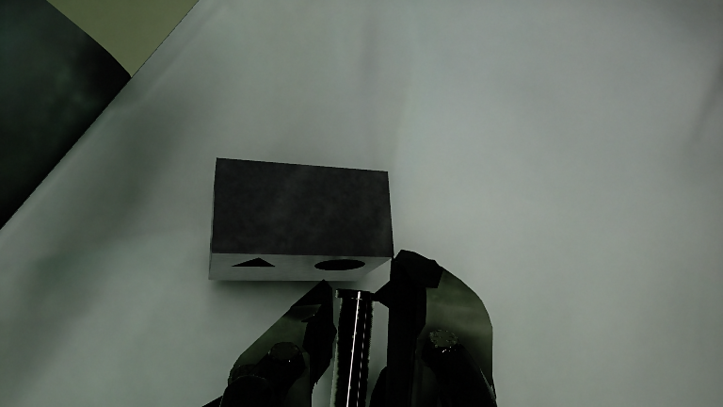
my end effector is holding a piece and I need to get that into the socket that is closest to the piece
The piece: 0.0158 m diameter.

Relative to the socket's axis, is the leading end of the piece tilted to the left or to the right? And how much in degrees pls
right, 8°

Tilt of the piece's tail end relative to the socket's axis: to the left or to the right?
left

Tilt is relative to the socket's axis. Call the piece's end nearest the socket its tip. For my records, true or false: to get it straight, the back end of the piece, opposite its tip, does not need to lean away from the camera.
True

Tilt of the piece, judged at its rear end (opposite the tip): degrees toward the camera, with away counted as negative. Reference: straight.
-8°

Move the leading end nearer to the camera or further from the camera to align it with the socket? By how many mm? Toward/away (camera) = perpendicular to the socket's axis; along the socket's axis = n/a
further, 2 mm
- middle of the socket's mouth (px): (339, 265)
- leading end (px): (358, 290)
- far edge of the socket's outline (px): (340, 270)
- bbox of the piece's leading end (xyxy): [336, 288, 380, 293]
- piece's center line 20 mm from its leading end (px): (353, 349)
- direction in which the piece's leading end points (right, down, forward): [0.09, -0.97, 0.20]
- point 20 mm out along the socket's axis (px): (341, 321)

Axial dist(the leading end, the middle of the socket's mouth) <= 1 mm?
no
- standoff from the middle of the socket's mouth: 10 mm
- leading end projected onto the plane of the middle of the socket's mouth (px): (357, 263)
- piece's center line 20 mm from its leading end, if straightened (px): (361, 350)
